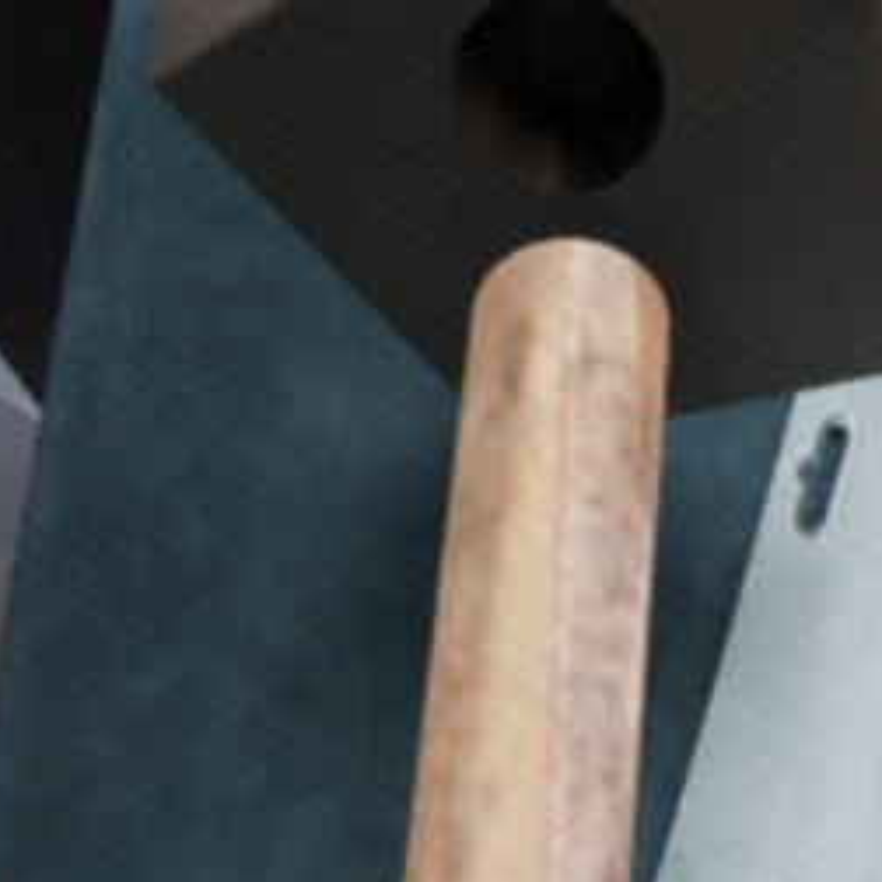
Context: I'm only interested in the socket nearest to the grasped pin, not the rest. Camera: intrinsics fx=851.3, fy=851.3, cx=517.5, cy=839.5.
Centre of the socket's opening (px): [556, 104]
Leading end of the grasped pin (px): [571, 312]
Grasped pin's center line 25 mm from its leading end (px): [554, 487]
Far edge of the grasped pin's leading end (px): [561, 379]
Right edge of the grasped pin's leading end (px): [664, 325]
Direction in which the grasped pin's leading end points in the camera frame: [0.09, -0.98, 0.17]
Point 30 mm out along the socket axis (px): [527, 327]
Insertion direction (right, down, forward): [0.13, -0.99, 0.08]
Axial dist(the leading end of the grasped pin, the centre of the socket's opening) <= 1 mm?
No
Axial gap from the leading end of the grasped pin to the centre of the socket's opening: 24.0 mm
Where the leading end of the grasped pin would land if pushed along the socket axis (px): [593, 141]
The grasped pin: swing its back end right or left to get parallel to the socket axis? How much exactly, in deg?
1° left
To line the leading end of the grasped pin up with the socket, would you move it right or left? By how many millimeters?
5.3 mm left
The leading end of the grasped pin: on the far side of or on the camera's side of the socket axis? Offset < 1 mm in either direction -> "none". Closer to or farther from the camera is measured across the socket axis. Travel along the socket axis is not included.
Far side
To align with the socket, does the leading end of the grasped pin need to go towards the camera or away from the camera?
Towards
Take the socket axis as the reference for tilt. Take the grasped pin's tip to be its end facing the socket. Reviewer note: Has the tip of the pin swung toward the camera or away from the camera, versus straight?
The tip has swung 6° away from the camera.
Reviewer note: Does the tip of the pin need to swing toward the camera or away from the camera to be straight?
The tip needs to swing 6° toward the camera.
